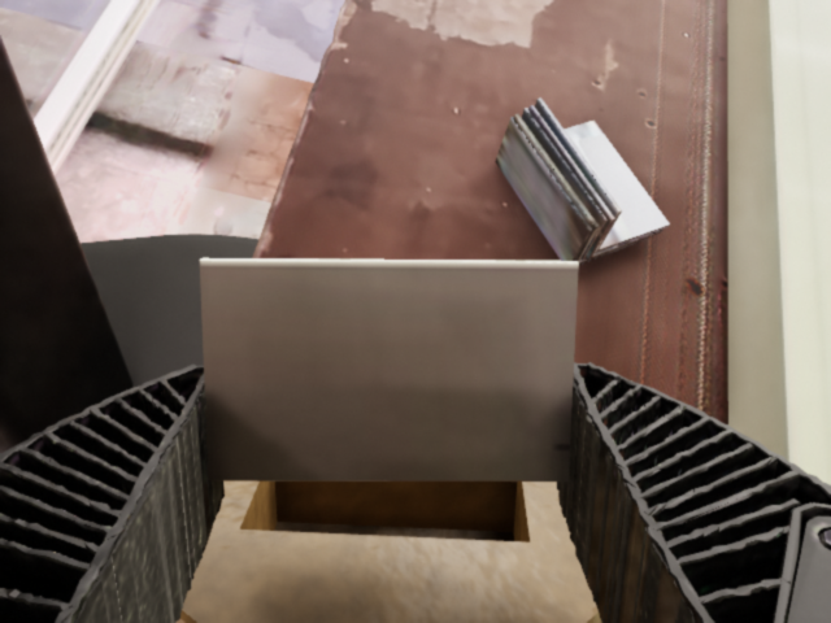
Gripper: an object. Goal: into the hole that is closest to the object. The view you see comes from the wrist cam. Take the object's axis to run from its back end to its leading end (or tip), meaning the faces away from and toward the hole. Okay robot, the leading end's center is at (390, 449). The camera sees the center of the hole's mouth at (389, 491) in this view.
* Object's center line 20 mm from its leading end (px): (390, 340)
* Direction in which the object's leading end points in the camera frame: [-0.01, 0.98, 0.18]
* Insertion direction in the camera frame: [-0.02, 0.93, 0.37]
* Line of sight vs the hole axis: 56 deg
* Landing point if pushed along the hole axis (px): (390, 576)
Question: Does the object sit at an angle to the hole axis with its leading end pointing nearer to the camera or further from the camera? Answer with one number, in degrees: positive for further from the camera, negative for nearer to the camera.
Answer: -11
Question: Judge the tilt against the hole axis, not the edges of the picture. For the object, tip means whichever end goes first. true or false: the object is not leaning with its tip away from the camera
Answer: true
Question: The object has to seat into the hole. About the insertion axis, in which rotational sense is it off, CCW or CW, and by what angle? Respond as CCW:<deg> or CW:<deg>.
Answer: CCW:4
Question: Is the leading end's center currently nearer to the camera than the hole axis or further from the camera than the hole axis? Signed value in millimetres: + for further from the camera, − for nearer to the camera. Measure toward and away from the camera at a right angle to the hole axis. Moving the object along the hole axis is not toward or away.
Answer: -28
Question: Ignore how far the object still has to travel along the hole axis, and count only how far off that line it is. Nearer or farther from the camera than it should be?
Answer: nearer
